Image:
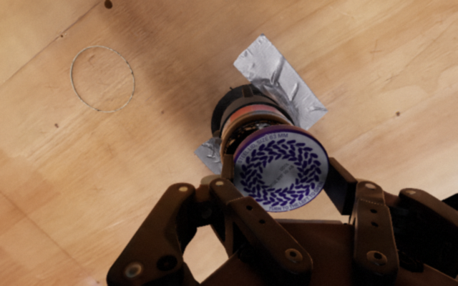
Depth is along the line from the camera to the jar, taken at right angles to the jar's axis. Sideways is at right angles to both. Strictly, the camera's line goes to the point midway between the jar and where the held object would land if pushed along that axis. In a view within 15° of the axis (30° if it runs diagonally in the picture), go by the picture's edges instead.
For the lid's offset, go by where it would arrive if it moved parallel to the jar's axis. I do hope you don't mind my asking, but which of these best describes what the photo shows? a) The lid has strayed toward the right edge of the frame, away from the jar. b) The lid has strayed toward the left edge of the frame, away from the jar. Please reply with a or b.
a

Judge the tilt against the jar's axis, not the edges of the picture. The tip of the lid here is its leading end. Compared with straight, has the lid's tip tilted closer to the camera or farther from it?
Closer to the camera.

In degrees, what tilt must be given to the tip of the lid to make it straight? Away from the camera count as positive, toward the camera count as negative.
+9.1°
